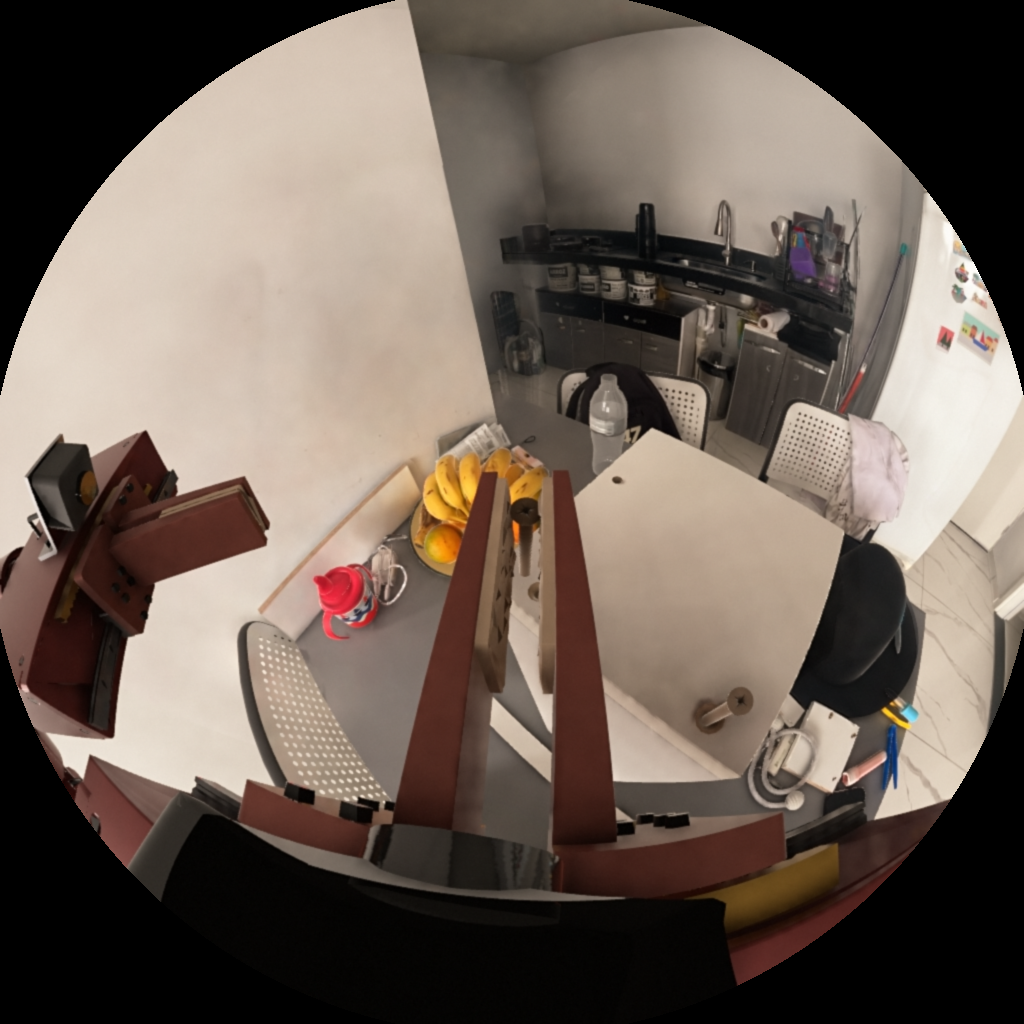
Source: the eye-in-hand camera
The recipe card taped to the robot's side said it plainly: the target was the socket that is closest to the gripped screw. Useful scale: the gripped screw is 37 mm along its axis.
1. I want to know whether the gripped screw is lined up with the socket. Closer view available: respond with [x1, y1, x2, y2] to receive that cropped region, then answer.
[420, 500, 590, 670]
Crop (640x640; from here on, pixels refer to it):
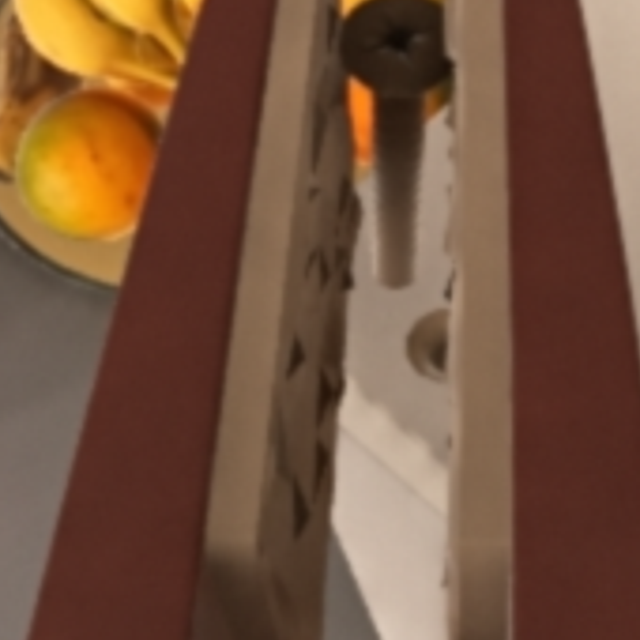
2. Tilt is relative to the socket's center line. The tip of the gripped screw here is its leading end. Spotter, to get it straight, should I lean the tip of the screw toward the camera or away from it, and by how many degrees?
Toward the camera, 9°
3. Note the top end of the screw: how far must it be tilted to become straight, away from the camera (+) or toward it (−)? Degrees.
9°
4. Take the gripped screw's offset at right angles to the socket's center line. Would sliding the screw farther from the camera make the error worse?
No
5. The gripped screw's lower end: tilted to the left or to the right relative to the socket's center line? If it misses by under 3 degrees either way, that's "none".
Left
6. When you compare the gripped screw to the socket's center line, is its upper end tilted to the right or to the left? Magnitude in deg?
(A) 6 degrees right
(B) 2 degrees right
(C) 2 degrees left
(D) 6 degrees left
A
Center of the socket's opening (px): (448,344)
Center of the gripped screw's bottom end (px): (395,293)
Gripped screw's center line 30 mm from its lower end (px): (398,99)
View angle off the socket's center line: 30 degrees
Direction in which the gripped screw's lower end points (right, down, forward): [0.02, 0.56, 0.83]
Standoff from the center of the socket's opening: 13.2 mm
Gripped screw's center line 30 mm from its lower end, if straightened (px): (339,45)
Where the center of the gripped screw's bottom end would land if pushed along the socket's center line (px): (412,370)
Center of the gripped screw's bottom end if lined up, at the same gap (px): (434,265)
